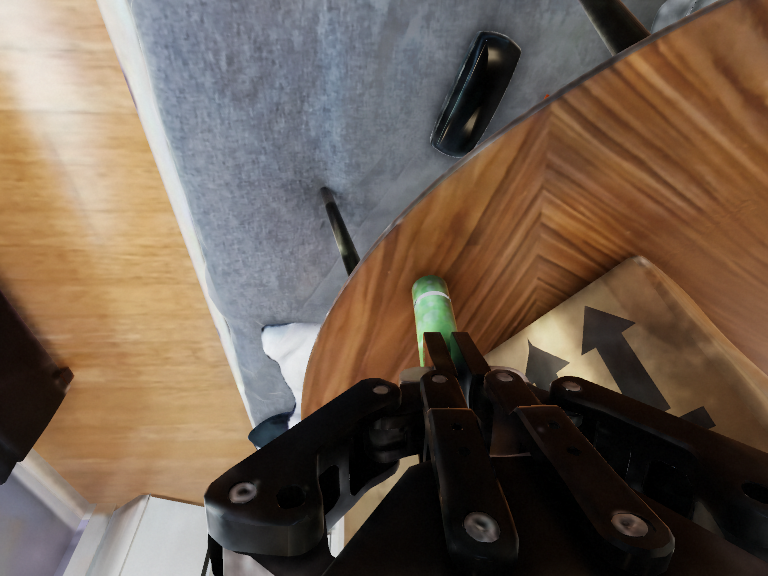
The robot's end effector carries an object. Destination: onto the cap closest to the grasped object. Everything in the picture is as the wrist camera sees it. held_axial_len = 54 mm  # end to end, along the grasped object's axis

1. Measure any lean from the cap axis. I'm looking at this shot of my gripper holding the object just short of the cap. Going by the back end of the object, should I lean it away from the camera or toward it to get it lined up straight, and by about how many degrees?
Toward the camera, 4°
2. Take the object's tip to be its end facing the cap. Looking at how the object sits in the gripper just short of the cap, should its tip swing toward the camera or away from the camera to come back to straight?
Its tip should swing 4° away from the camera.
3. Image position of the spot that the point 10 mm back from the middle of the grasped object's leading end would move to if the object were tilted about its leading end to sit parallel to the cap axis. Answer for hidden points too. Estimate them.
[434, 315]
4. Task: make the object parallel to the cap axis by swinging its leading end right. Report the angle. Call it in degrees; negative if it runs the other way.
-1
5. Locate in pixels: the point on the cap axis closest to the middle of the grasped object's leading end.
[432, 304]
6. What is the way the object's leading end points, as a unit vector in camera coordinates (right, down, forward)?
[-0.04, -0.67, 0.74]
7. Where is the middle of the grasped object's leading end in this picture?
[432, 301]
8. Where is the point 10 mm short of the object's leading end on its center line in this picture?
[434, 316]
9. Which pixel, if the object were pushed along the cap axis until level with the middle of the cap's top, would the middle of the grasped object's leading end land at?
[431, 297]
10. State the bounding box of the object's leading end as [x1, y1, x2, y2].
[415, 289, 448, 313]
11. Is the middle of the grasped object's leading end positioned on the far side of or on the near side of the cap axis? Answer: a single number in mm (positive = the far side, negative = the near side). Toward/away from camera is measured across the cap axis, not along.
-1.5
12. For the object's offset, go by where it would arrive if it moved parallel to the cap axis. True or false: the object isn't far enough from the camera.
True
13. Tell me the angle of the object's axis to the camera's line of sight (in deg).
45
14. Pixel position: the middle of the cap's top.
[431, 299]
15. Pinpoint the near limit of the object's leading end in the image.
[429, 289]
